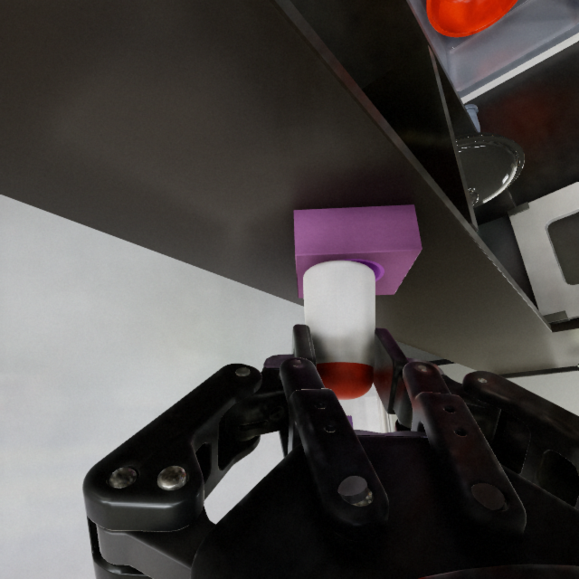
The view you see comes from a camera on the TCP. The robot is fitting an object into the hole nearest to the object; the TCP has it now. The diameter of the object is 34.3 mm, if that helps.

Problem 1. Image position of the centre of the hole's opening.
(345, 275)
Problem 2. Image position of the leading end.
(338, 274)
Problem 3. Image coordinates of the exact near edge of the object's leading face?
(336, 258)
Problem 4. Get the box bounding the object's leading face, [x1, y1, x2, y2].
[303, 258, 373, 287]
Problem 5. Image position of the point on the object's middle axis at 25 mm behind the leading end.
(339, 323)
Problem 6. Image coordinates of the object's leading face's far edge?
(339, 287)
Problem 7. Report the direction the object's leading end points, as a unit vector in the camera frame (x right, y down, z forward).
[0.03, -0.93, 0.37]
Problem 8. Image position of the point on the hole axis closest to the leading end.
(346, 282)
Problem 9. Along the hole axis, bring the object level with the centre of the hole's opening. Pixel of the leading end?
(338, 267)
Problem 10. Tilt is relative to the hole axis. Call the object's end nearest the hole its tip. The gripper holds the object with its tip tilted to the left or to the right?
The tip is tilted to the right.
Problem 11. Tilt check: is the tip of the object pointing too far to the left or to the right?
right
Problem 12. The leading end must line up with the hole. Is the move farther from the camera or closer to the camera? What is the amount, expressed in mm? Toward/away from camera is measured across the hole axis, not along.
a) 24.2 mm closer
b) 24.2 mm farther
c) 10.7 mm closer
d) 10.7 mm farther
d
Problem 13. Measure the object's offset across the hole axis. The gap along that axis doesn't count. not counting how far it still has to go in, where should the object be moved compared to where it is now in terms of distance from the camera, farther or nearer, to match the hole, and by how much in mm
farther, 10.7 mm
